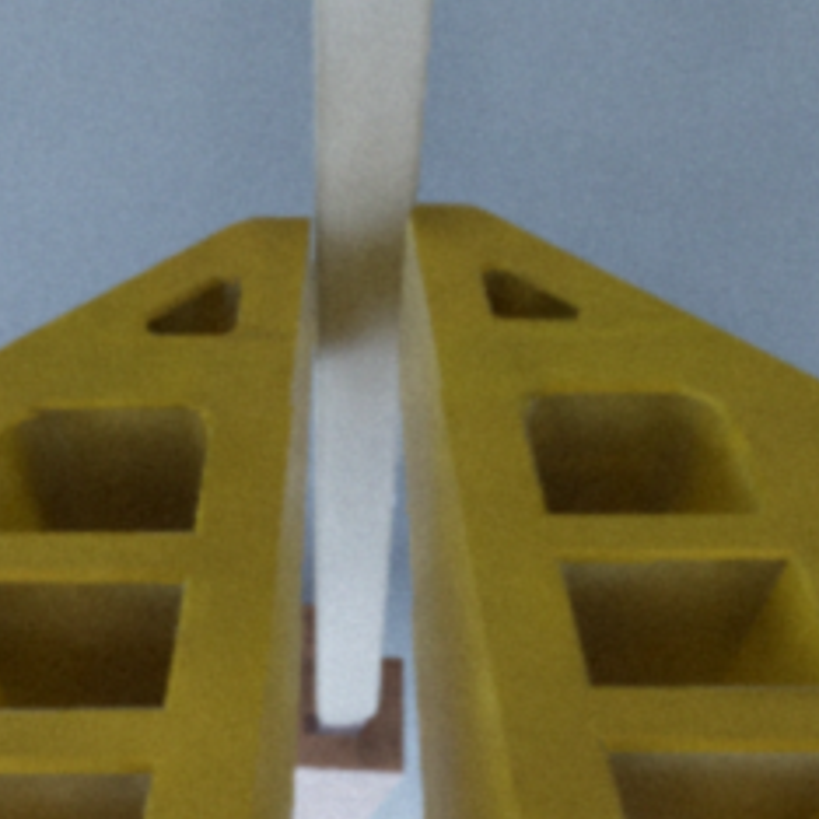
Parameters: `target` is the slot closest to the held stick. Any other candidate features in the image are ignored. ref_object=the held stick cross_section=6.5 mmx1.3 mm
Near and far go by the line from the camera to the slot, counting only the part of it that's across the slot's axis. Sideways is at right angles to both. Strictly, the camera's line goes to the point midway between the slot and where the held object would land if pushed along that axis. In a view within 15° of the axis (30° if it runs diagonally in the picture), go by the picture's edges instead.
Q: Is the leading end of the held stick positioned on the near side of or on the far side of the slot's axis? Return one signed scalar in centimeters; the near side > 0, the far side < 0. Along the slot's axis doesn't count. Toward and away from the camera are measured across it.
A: +0.01

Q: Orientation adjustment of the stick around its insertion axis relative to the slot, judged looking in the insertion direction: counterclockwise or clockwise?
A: clockwise

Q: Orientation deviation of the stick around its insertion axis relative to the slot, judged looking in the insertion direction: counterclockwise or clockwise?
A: counterclockwise

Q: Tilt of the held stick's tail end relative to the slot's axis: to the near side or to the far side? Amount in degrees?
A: Far side, 1°

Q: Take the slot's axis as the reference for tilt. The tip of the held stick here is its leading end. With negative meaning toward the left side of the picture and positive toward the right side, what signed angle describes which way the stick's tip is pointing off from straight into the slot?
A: +10°

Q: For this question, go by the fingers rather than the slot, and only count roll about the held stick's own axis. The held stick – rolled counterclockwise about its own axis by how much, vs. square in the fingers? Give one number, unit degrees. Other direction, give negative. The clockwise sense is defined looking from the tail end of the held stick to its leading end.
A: +9
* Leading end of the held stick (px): (347, 718)
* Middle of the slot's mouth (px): (338, 725)
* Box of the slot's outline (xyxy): [305, 713, 372, 737]
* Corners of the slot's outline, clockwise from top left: (305, 713), (372, 716), (371, 737), (305, 734)
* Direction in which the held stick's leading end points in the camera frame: [-0.01, 0.63, 0.78]
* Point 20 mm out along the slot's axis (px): (368, 676)
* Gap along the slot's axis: 0.42 cm
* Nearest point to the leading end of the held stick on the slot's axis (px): (344, 715)
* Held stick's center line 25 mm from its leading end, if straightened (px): (387, 653)
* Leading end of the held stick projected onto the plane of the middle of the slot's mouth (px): (341, 728)
